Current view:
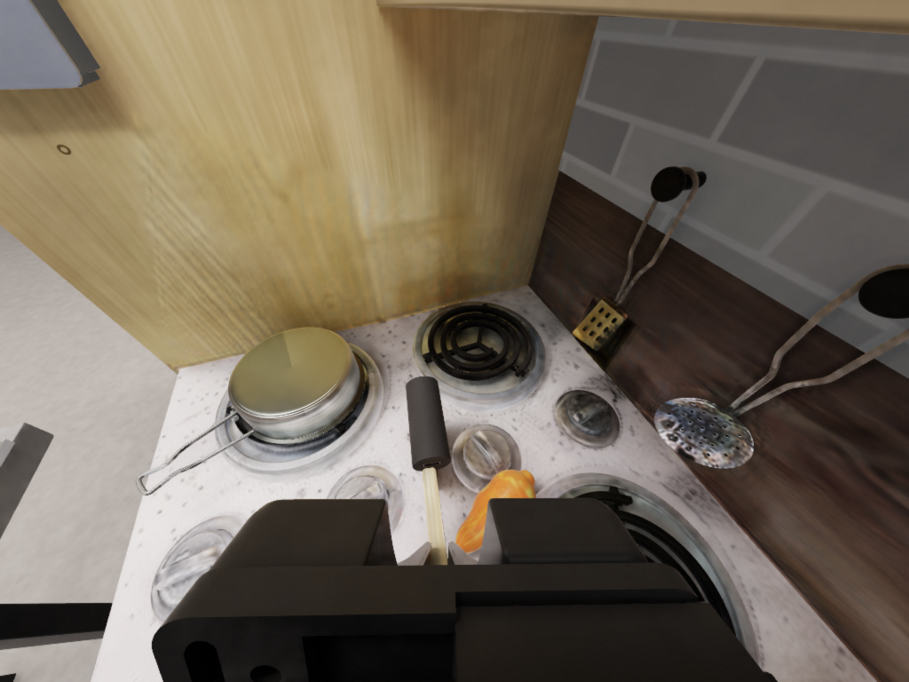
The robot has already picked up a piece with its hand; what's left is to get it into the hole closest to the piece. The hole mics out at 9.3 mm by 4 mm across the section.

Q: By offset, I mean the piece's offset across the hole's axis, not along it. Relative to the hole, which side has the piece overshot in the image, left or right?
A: Left

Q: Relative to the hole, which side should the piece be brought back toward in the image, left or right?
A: Right

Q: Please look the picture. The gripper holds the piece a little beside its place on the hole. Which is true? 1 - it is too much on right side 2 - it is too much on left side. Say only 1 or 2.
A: 2

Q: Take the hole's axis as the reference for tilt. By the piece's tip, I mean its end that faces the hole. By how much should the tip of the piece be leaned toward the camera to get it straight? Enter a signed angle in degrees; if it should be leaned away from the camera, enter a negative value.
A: 10°
